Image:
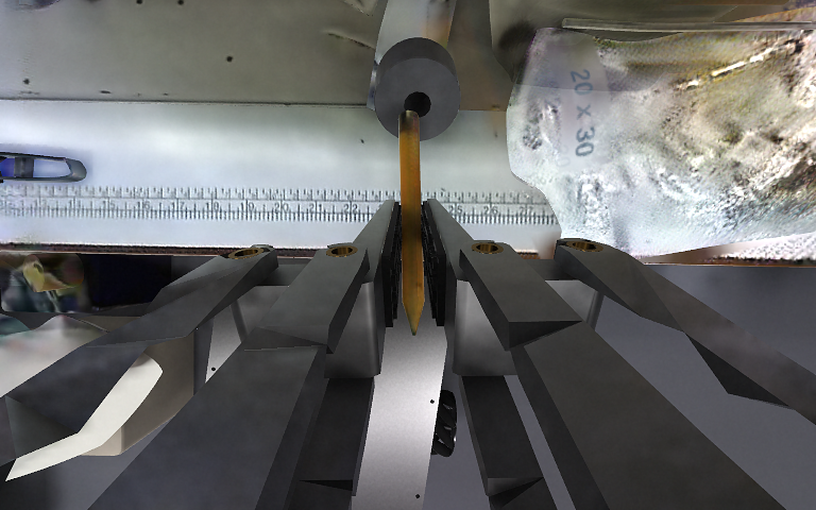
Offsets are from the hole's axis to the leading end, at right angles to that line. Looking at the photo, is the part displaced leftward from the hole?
Yes

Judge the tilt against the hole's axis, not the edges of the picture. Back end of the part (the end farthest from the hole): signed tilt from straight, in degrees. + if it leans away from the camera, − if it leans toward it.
15°
